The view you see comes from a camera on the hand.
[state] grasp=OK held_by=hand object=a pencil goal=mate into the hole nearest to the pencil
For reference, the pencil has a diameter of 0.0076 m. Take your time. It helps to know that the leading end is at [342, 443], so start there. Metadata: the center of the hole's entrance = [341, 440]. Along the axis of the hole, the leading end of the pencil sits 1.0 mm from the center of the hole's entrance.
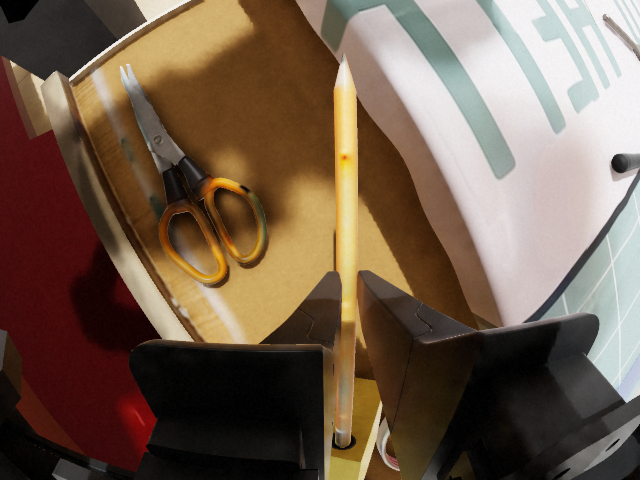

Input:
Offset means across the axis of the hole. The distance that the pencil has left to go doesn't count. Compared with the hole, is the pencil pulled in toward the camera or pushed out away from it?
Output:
Pulled in
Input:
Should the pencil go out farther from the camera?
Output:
Yes
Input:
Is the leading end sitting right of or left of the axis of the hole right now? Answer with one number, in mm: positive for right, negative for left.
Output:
0.7
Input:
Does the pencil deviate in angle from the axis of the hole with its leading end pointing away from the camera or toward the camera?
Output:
Away
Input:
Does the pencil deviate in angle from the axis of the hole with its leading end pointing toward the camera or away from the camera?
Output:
Away
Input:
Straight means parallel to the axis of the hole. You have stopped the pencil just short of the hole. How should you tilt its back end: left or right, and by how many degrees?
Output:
Right, 2.7°
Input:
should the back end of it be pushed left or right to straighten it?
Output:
right
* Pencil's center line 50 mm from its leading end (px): [345, 366]
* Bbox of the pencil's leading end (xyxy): [335, 438, 350, 448]
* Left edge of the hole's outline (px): [328, 439]
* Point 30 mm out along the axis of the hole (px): [346, 393]
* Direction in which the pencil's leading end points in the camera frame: [0.02, 0.98, 0.22]
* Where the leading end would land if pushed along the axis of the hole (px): [342, 444]
